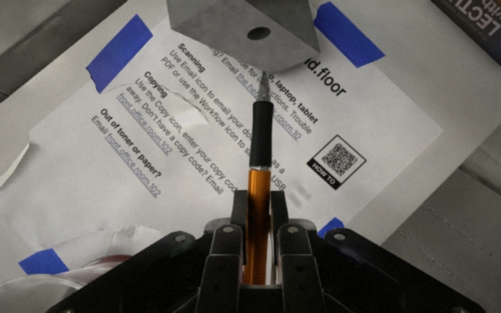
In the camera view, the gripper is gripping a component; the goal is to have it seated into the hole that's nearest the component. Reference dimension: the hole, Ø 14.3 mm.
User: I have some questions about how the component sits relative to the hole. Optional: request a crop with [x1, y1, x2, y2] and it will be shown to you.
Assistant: [150, 0, 370, 220]
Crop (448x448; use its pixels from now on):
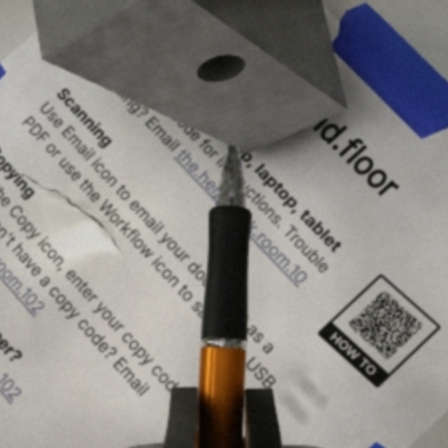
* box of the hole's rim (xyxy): [197, 54, 245, 82]
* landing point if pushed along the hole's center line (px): (214, 54)
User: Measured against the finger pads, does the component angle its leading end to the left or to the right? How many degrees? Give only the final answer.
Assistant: right, 4°
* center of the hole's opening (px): (221, 68)
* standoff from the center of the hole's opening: 28 mm
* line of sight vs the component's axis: 70°
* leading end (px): (233, 146)
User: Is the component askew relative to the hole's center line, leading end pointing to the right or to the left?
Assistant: right
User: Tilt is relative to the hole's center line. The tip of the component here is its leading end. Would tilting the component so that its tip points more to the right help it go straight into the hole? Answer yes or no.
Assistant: no
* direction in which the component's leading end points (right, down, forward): [0.05, -0.99, 0.12]
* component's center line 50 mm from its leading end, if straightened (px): (270, 323)
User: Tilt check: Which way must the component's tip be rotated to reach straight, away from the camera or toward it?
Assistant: The tip must be rotated 3° away from the camera.
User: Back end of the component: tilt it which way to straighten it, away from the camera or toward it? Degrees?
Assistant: Toward the camera, 3°
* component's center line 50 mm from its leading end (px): (224, 328)
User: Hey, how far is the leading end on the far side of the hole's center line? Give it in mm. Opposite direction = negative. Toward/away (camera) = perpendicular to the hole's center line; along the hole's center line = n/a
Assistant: -9
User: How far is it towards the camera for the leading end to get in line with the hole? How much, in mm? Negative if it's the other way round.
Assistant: -9
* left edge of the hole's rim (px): (197, 74)
